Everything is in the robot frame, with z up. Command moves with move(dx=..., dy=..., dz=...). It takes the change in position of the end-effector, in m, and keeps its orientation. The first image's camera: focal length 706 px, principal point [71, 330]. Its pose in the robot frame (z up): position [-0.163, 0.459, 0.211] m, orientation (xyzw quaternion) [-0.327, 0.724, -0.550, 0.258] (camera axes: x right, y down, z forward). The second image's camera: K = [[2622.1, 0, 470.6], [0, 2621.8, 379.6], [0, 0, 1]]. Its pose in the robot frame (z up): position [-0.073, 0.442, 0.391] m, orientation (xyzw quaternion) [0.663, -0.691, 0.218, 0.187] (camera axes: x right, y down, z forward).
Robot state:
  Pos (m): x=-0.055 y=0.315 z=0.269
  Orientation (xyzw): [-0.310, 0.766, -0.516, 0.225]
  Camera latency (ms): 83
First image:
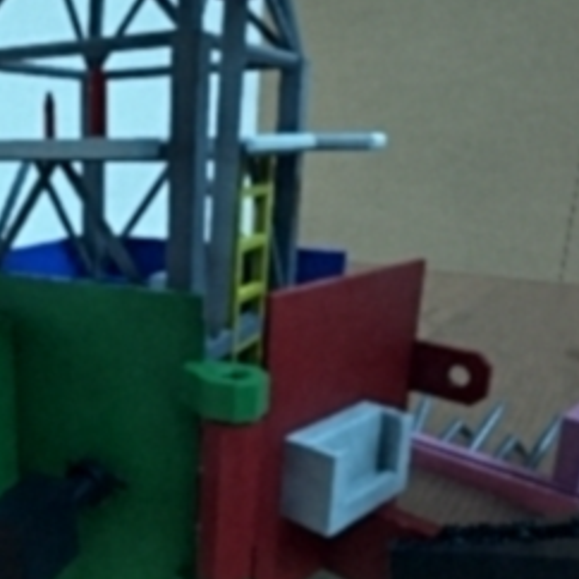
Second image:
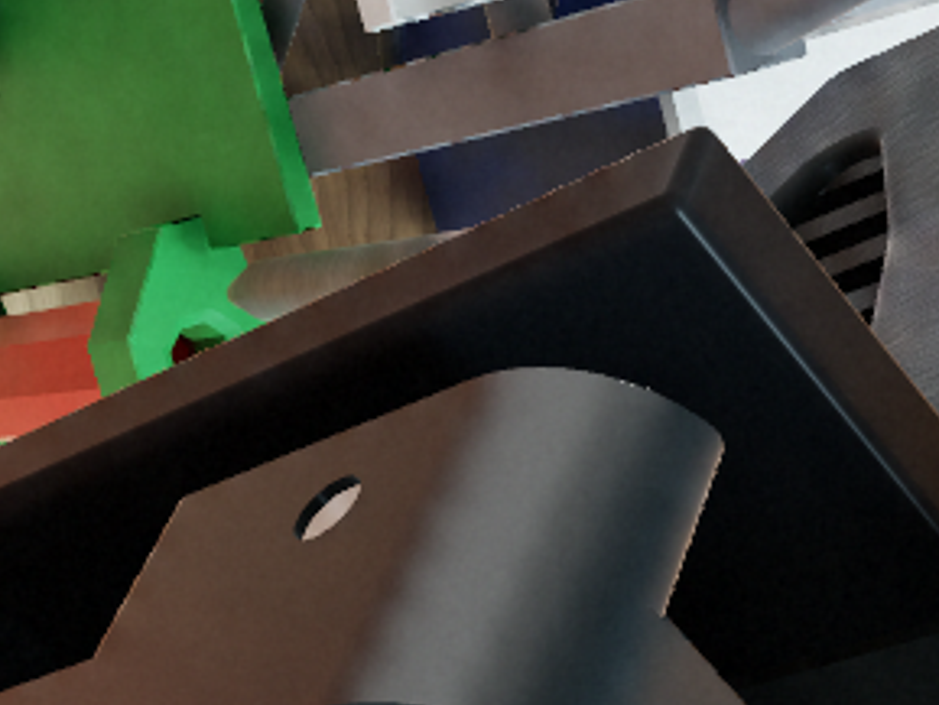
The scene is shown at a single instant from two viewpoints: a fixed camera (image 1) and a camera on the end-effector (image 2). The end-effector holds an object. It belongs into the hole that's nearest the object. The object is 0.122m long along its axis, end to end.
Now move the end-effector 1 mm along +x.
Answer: move(dx=0.001, dy=0.000, dz=0.000)
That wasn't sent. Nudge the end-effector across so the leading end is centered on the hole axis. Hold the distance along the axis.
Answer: move(dx=-0.006, dy=-0.001, dz=0.000)
